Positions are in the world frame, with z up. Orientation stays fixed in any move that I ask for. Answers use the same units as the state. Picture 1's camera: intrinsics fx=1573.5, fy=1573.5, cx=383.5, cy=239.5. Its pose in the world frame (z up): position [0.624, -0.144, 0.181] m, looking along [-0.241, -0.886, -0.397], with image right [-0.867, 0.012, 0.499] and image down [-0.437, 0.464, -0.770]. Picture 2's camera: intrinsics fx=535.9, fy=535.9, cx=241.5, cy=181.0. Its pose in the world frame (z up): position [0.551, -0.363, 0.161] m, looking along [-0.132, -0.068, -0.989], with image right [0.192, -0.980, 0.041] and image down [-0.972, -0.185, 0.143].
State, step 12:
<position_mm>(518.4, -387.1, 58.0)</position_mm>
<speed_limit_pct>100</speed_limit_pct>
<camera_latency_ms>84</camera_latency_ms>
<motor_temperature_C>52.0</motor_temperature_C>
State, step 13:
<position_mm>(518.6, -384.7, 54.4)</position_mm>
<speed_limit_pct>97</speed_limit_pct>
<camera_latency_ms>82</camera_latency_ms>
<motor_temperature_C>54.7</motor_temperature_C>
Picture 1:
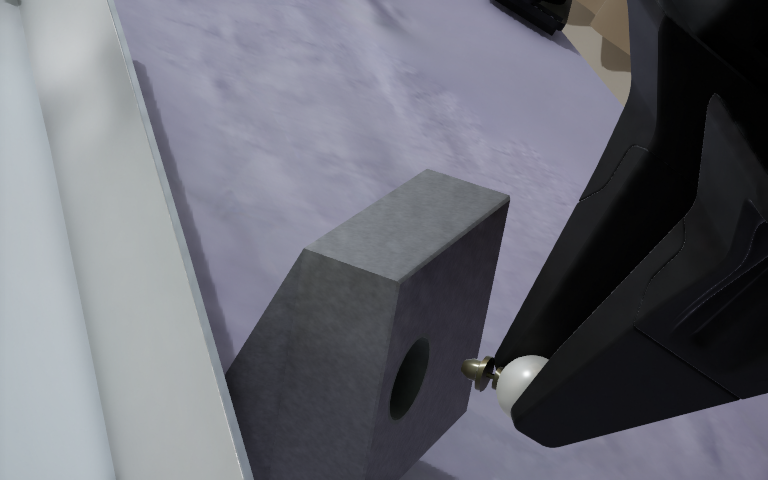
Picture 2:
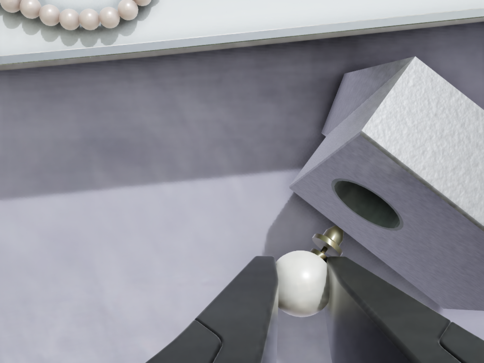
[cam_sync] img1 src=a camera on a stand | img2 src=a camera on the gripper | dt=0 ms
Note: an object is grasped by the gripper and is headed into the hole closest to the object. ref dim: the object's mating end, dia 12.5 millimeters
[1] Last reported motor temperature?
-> 54.7 C
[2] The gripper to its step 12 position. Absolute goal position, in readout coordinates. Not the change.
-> (518.4, -387.1, 58.0)
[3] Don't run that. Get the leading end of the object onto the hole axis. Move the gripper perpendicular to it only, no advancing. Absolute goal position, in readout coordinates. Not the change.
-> (513.7, -387.6, 46.6)
